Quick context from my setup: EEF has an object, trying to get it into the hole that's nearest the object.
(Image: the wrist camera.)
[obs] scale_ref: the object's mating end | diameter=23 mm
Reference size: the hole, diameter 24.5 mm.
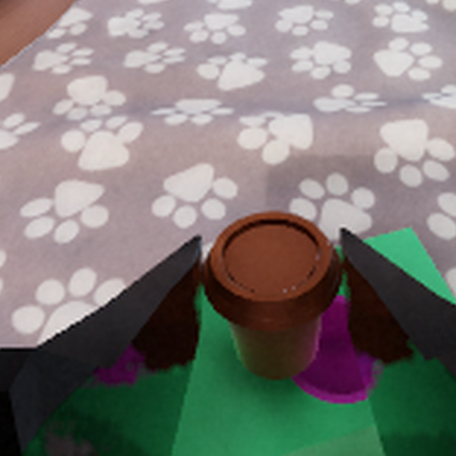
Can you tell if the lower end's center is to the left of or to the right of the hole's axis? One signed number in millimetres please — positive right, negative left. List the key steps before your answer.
Lower end at (277, 345), hole at (338, 345)
Gap along the axis ≈ 2.5 mm
Pushed straight in, it lands at (277, 351)
Its miss has a component of 60.8 px left
Scale that way ≈ 4.05 px/mm
Offset = 60.8 / 4.05 = 15.0 mm
=> -15.0
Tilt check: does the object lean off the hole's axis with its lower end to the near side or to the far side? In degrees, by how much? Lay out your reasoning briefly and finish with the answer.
If it were straight, the object would be seen about 30° from end-on
It's seen about 36° from end-on
Its rear end leans 36 - 30 = 6° to the far side, so its lower end points to the near side
=> near side, 6 degrees
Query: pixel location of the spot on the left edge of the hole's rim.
(288, 344)
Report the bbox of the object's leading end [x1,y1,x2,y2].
[236, 312, 318, 383]
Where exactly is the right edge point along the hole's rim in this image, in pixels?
(388, 346)
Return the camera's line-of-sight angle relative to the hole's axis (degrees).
30 degrees
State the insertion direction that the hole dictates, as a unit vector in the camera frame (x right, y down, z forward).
[0.04, 0.78, 0.63]
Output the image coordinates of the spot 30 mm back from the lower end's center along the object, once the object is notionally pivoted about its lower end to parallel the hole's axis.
(272, 270)
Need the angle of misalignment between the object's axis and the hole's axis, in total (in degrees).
6 degrees
